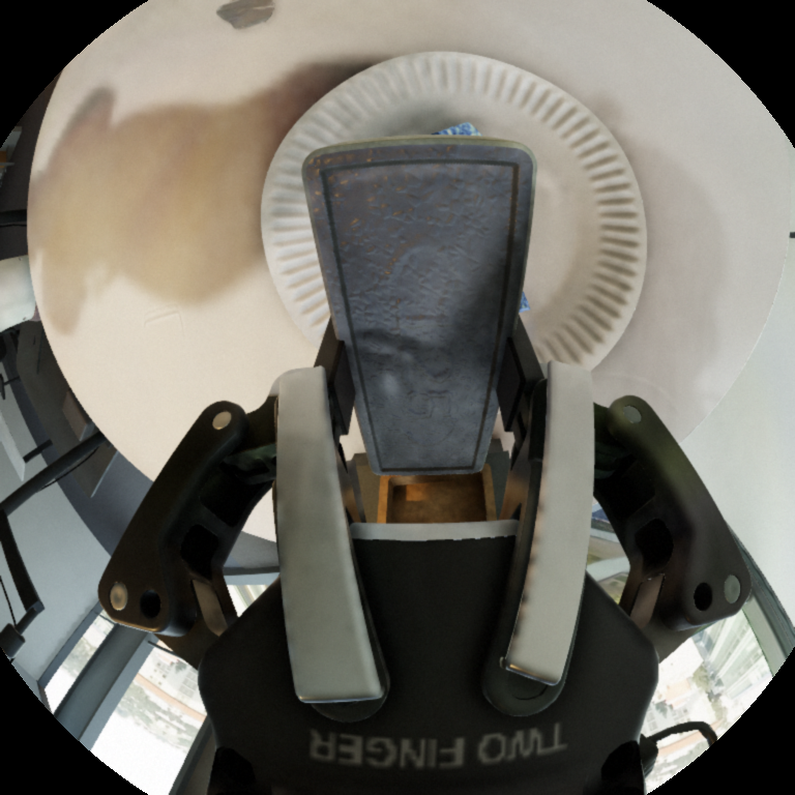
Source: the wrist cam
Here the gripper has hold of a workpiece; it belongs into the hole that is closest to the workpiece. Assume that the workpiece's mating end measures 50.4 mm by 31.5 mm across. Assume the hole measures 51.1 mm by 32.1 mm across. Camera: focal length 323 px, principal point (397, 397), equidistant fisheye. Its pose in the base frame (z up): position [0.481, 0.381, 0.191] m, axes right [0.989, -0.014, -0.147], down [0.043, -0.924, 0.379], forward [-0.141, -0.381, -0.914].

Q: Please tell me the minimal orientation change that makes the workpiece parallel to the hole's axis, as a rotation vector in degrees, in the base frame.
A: [2, -4, 8]
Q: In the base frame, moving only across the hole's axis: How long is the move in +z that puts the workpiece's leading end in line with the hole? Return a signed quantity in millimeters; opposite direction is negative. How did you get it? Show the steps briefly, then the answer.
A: Move right ≈ -4.4 mm, along [0.92, 0.30, -0.24]
Move away from the camera ≈ -17.0 mm, along [-0.35, 0.38, -0.85]
z: -4.4 × -0.24 + -17.0 × -0.85 = 15.5 mm
Answer: +15.5
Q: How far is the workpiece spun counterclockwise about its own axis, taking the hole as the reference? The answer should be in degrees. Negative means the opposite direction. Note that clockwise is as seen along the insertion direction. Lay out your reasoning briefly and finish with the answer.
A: Across its leading end, its midline runs from (377, 448) to (474, 446)
Matched to the hole, that would run from (377, 448) to (475, 446)
So it's rolled about 1° counterclockwise
Answer: +1
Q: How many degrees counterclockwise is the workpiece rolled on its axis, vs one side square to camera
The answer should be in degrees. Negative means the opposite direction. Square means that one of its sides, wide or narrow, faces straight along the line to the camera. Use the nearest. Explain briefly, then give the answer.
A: Across its leading end, its midline runs from (377, 448) to (474, 446)
Square to the camera, that would run from (377, 447) to (475, 447)
So it's rolled about 1° counterclockwise
Answer: +1
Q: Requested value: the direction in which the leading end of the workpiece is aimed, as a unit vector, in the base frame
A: [0.00, -0.90, -0.43]
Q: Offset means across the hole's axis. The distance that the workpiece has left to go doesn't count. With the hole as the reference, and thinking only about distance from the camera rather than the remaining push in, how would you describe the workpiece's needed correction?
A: Closer to the camera
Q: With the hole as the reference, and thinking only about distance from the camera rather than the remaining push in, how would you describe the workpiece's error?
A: Further from the camera than the target
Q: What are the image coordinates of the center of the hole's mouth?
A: (435, 501)
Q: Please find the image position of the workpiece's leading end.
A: (426, 447)
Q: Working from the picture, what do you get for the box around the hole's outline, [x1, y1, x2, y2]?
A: [385, 468, 487, 532]
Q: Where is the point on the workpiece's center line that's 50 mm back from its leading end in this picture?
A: (425, 370)
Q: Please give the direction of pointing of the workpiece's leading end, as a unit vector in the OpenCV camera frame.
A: [0.07, 0.67, 0.74]
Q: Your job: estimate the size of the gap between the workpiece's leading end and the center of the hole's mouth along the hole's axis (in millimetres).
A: 24.3 mm
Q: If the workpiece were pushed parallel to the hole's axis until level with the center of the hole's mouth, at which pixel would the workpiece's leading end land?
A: (433, 471)
